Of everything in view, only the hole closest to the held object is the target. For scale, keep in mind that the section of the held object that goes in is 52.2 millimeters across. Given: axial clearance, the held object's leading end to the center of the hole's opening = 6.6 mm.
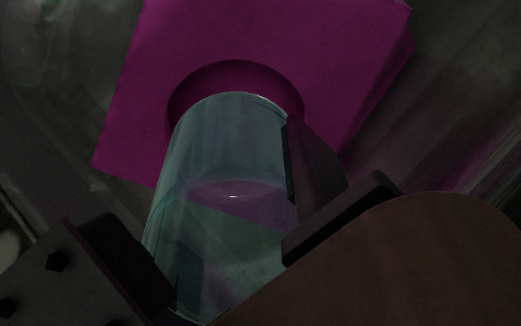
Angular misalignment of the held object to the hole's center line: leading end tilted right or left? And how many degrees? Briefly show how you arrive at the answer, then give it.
Leading end at (235,148)
50 mm back along its center line: (236,219)
If it were straight, that would be at (234,219)
The difference has a component of 1.7 px right
At about 3.07 px/mm, that's 1.7 / 3.07 = 0.6 mm
Its rear end leans asin(0.6 / 50) = 1° that way, so its leading end points left
Answer: 1° left
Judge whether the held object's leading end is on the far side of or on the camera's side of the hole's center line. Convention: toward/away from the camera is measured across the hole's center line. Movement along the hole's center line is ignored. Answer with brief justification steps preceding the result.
Leading end at (235,148), hole at (236,128)
Gap along the axis ≈ 6.6 mm
Pushed straight in, it lands at (235,140)
Its miss has a component of 12.3 px away from the camera
Scale that way ≈ 2.22 px/mm
Offset = 12.3 / 2.22 = 5.5 mm
Answer: far side
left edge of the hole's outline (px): (163,127)
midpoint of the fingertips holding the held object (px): (239,197)
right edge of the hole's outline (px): (307,129)
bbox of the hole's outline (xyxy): [164, 59, 307, 189]
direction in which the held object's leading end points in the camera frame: [-0.04, -0.49, 0.87]
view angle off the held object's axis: 28°
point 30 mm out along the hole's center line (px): (235,164)
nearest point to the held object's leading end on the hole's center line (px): (235,135)
